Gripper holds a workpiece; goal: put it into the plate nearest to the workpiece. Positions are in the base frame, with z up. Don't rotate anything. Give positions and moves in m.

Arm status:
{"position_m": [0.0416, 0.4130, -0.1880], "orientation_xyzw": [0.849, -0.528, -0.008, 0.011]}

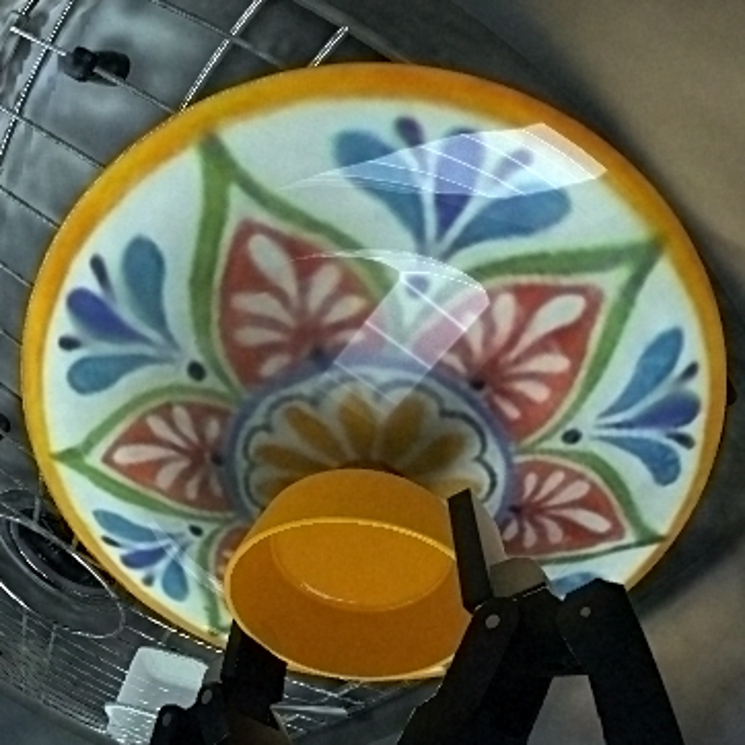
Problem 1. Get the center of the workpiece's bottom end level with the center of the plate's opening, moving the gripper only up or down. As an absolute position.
[0.0416, 0.4130, -0.2024]
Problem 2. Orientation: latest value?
[0.849, -0.528, -0.008, 0.011]
